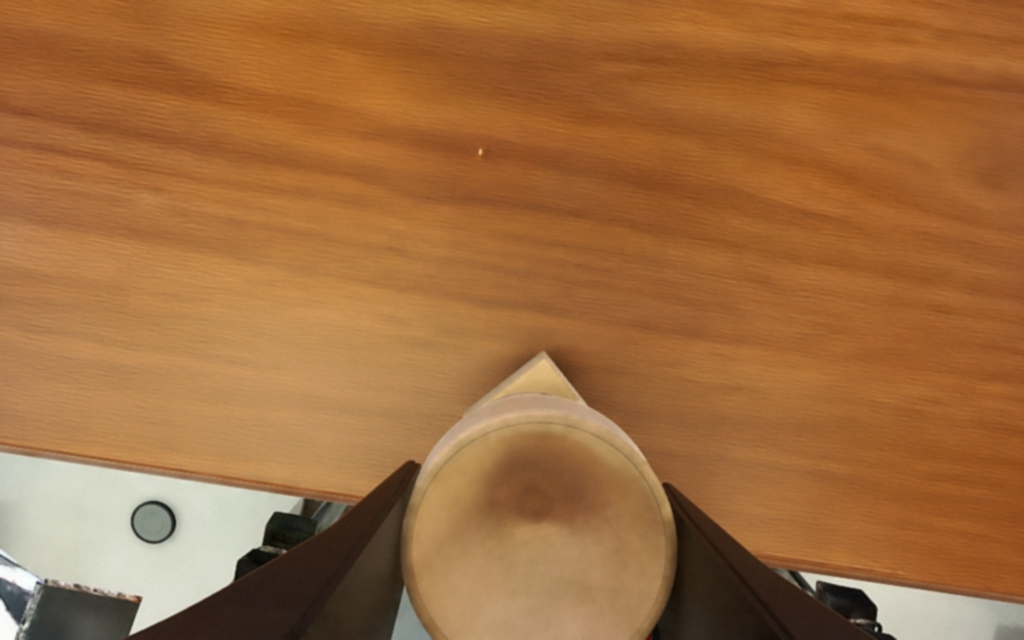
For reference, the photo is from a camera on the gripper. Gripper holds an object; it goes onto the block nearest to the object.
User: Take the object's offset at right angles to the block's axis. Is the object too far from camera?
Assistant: Yes
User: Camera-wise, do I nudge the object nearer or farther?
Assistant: nearer
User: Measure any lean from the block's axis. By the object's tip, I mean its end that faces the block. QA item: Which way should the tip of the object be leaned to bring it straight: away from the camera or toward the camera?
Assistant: The tip should be leaned 5° toward the camera.
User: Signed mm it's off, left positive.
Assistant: 1.7 mm
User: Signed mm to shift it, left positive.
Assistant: -1.7 mm
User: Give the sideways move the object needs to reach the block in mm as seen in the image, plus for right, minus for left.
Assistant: +1.7 mm
